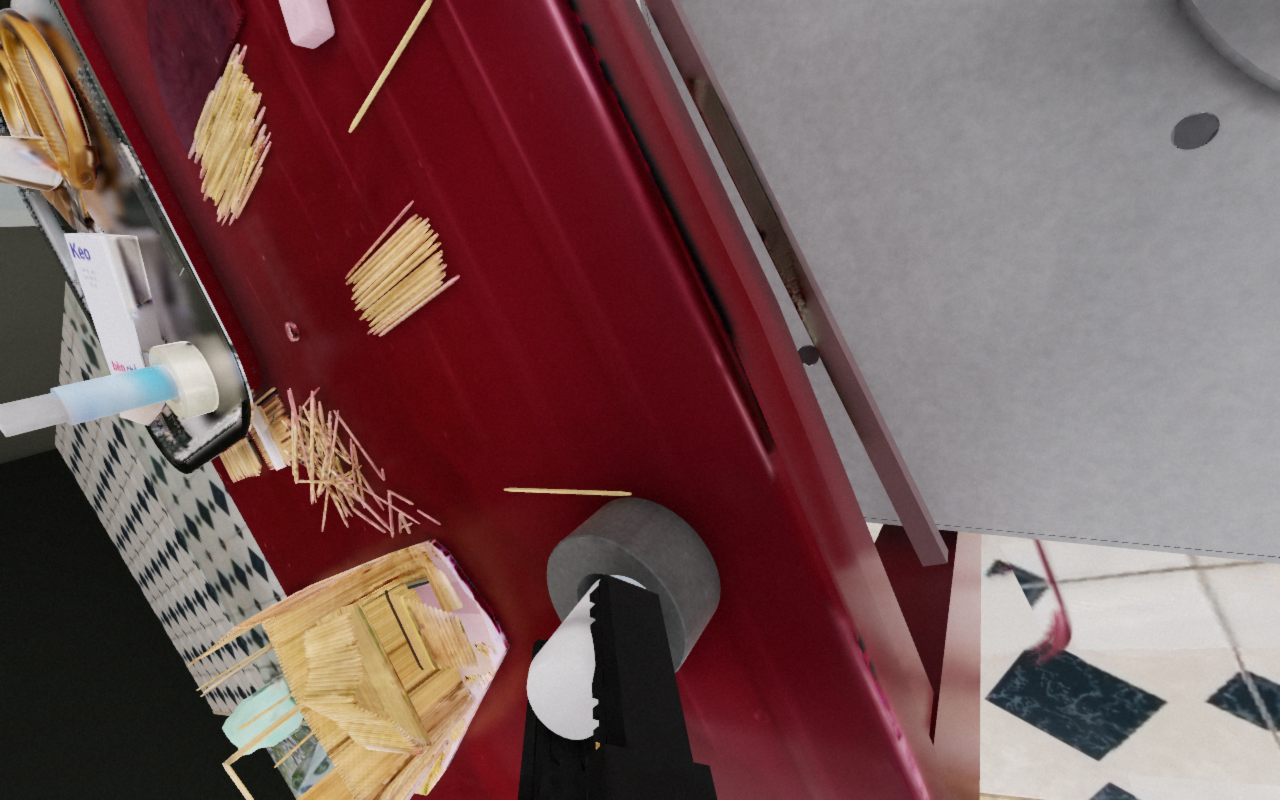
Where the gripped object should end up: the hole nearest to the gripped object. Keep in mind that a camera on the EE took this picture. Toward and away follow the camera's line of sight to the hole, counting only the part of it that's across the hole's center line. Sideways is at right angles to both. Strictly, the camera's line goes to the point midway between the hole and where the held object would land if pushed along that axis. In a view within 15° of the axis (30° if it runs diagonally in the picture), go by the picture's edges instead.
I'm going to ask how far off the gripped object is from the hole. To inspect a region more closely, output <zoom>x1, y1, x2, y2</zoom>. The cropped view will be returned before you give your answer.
<zoom>490, 500, 760, 770</zoom>
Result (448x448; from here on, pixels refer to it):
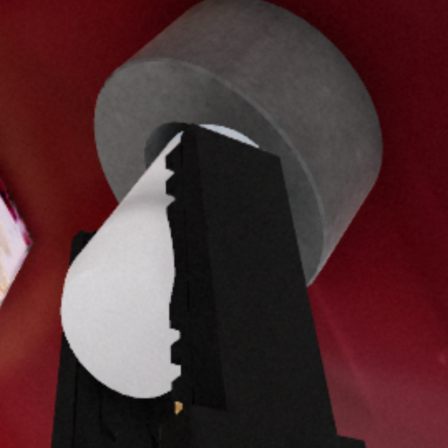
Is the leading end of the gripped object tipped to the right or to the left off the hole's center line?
Left
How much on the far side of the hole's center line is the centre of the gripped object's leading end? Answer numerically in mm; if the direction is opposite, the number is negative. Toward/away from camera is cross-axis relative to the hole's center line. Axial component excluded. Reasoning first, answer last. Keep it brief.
Leading end at [220, 188], hole at [199, 183]
Gap along the axis ≈ 9.4 mm
Pushed straight in, it lands at [250, 153]
Its miss has a component of 57.7 px nearer to the camera
Scale that way ≈ 3.56 px/mm
Offset = 57.7 / 3.56 = 16.2 mm
Answer: -16.2
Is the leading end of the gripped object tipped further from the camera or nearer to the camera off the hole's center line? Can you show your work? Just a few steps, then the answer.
If it were straight, the gripped object would be seen about 54° from end-on
It's seen about 42° from end-on
Its back end leans 54 - 42 = 12° nearer to the camera, so its leading end points further from the camera
Answer: Further
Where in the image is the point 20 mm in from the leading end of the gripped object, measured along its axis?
[164, 270]
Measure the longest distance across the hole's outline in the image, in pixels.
143 px
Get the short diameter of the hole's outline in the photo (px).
87 px
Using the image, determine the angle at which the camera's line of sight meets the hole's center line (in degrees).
54 degrees
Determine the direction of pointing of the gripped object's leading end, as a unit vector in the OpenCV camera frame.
[0.37, -0.21, 0.91]
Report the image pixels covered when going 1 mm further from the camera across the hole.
3.4
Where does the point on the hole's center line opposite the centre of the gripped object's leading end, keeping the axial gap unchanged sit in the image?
[169, 218]
